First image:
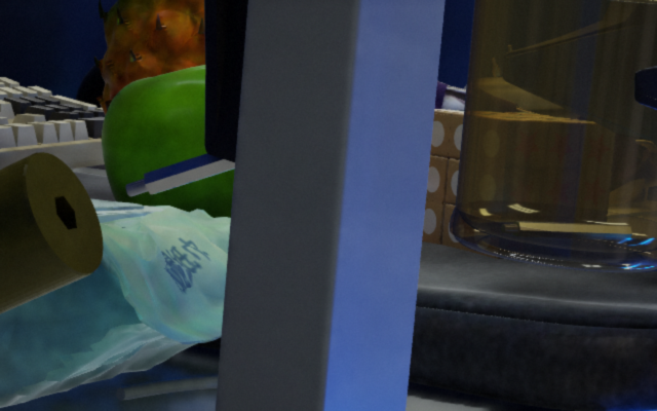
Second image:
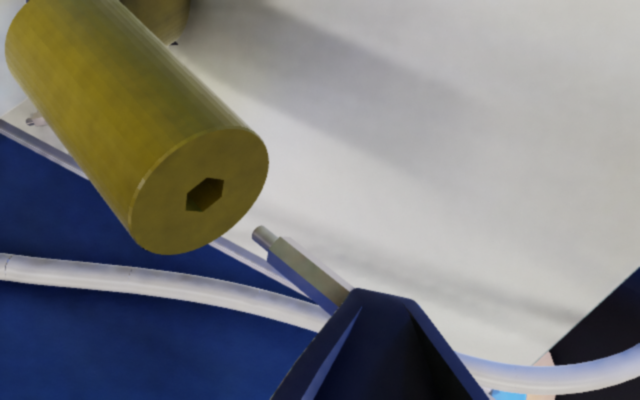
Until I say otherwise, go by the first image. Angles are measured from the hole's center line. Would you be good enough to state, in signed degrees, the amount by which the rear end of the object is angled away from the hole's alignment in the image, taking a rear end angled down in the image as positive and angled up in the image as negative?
+6.3°
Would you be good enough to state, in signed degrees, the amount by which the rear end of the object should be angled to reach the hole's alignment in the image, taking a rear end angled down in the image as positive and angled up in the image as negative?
-6.3°
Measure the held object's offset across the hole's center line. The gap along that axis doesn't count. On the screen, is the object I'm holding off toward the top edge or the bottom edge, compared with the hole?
bottom
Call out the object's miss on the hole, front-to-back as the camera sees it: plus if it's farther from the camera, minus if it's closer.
+2.9 mm
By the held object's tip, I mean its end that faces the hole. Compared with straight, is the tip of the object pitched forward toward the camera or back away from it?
The tip is pitched forward toward the camera.
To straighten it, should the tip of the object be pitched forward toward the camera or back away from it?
The tip should be pitched back away from the camera.
